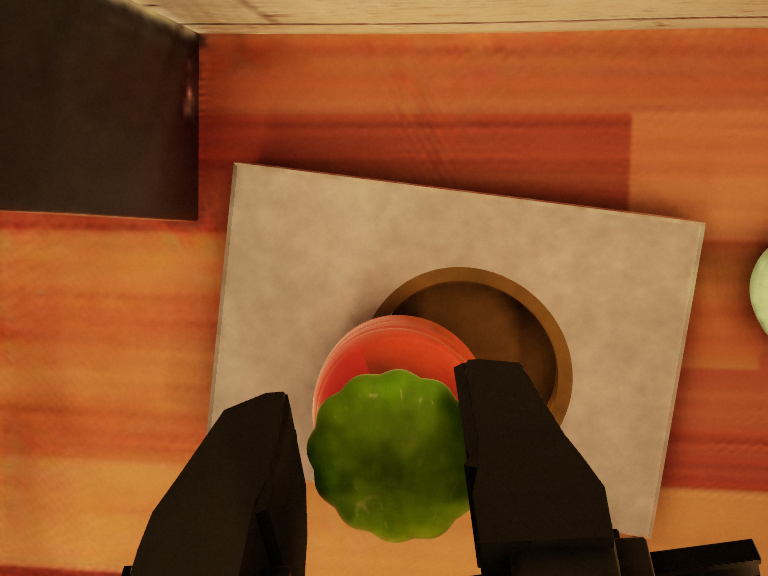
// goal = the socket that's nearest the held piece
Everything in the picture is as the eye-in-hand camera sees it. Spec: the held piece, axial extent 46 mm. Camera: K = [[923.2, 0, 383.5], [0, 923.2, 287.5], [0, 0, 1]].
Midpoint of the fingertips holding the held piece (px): (392, 426)
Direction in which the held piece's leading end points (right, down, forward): [0.05, -0.11, 0.99]
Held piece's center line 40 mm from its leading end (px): (394, 452)

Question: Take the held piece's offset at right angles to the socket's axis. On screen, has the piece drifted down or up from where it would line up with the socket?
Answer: Down

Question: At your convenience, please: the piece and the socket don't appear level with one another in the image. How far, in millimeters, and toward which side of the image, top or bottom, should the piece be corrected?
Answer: Toward the top, 4 mm
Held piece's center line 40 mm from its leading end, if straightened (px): (374, 455)
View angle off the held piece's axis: 13 degrees

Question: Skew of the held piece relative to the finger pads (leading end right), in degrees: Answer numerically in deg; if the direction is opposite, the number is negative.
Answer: 0
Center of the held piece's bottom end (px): (400, 399)

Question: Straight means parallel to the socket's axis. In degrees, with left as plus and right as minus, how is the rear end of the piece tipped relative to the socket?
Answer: -5°
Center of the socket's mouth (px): (461, 375)

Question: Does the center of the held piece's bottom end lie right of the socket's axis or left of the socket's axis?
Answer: Left

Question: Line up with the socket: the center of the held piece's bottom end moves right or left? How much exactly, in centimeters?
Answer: Right, 1.3 cm
